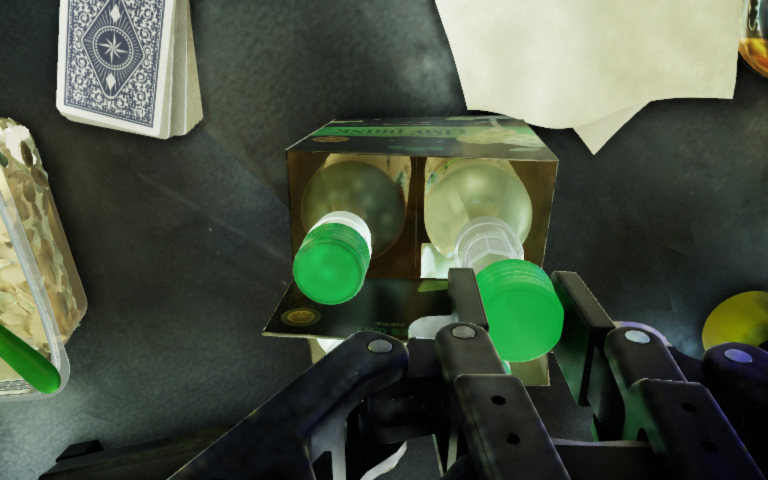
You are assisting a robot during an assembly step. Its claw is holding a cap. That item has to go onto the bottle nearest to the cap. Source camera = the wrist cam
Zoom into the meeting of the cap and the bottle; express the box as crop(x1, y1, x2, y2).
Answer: crop(440, 210, 590, 360)
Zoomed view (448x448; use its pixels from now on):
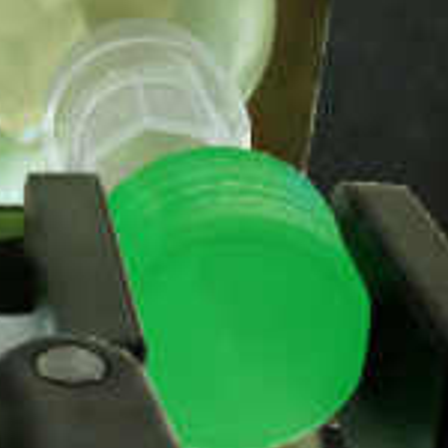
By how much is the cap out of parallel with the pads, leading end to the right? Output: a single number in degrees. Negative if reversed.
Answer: 1
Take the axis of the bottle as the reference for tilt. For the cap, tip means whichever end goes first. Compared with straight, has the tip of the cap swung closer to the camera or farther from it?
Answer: closer
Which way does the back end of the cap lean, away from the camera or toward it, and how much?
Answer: Away from the camera, 2 degrees.
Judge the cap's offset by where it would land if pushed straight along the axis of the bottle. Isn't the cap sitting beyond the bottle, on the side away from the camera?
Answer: No
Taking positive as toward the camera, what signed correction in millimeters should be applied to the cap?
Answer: -2.7 mm
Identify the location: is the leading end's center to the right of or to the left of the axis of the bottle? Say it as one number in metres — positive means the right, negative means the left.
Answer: 0.0030
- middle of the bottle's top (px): [160, 198]
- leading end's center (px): [206, 254]
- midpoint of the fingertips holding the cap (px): [206, 262]
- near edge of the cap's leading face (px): [175, 145]
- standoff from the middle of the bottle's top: 0.0216 m
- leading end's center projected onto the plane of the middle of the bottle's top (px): [180, 170]
